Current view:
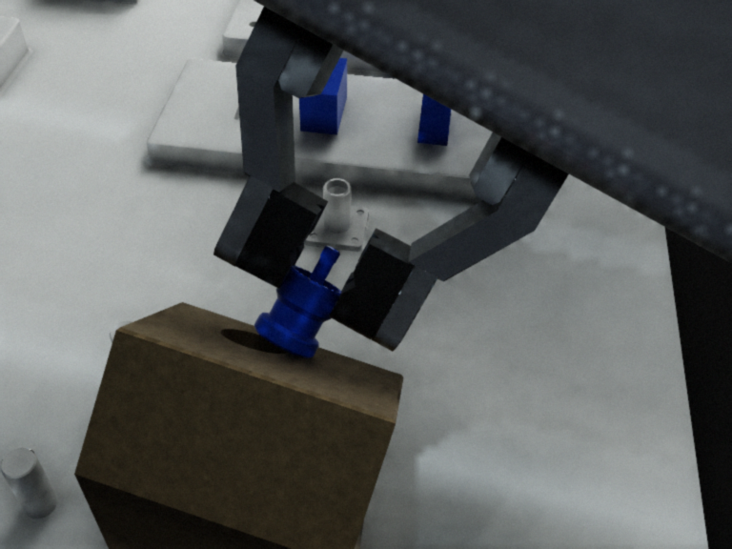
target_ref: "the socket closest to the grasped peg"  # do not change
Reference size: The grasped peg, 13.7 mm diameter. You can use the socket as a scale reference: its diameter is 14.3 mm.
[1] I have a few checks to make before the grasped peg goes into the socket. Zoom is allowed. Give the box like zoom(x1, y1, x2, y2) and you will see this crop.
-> zoom(160, 190, 380, 410)
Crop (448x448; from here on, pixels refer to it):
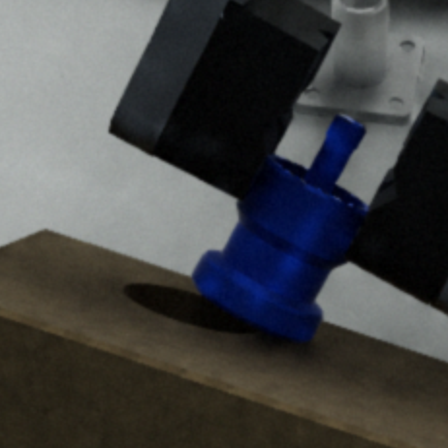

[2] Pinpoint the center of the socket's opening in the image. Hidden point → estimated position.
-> [192, 308]

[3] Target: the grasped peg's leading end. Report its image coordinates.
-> [250, 310]

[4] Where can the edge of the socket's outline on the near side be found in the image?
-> [186, 323]

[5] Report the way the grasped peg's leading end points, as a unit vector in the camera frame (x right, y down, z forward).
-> [-0.48, 0.87, 0.08]

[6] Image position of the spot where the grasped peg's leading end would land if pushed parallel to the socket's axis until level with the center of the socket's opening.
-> [245, 325]

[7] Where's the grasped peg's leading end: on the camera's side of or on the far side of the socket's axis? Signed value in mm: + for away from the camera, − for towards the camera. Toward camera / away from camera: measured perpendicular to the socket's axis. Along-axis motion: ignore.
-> 0

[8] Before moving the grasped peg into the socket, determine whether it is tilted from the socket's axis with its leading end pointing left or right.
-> Left

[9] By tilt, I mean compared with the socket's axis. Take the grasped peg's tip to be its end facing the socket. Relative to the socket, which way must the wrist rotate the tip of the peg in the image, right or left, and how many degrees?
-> Right, 11 degrees
